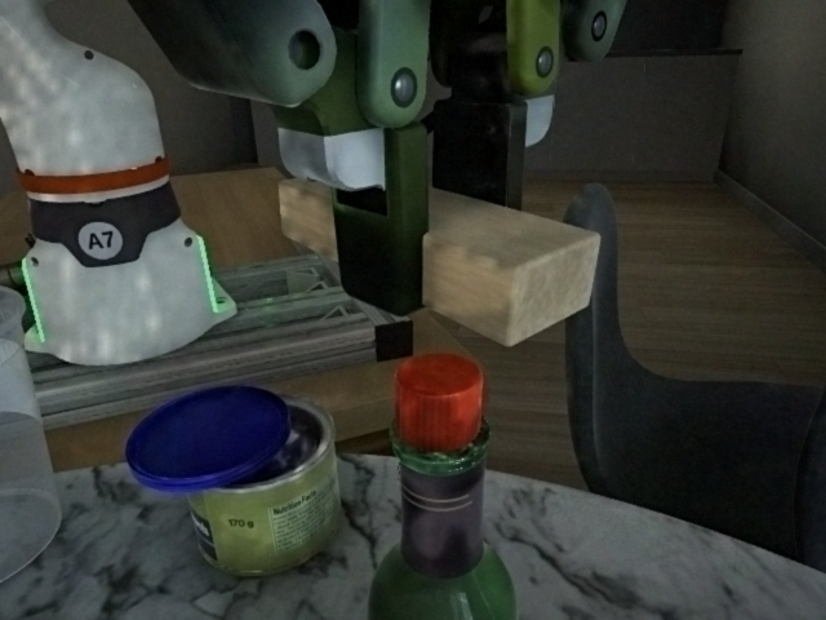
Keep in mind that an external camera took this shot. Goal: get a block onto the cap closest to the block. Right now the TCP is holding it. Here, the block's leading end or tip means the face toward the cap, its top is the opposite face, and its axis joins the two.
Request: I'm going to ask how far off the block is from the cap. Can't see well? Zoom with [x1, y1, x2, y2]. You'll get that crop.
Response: [180, 110, 630, 560]
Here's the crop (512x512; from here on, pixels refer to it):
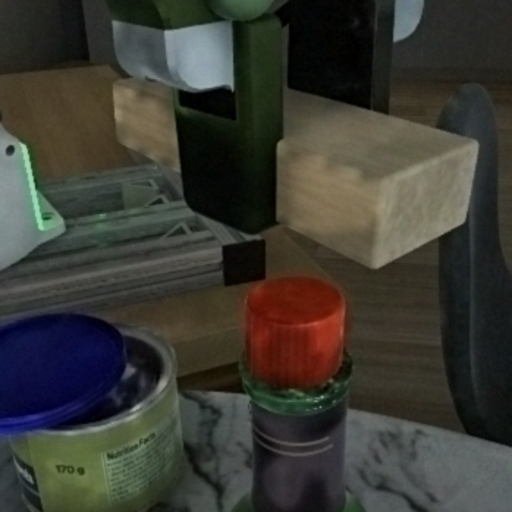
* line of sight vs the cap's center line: 59°
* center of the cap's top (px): [295, 298]
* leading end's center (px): [270, 182]
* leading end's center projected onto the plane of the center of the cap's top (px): [273, 312]
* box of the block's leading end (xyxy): [117, 125, 467, 275]
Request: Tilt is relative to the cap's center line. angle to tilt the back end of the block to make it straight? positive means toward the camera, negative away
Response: -3°
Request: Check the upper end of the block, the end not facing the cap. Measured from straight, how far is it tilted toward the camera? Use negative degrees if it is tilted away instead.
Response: 3°
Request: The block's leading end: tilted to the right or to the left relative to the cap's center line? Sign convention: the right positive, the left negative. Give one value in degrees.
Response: -1
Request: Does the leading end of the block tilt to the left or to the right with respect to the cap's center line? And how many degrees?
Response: 1° left
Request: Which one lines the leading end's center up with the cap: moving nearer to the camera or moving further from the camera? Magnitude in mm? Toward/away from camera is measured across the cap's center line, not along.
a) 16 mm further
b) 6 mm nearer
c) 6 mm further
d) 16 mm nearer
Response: c
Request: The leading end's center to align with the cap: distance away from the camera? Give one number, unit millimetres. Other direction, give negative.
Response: 6
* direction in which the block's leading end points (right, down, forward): [0.01, 0.89, 0.46]
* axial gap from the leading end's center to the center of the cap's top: 31 mm
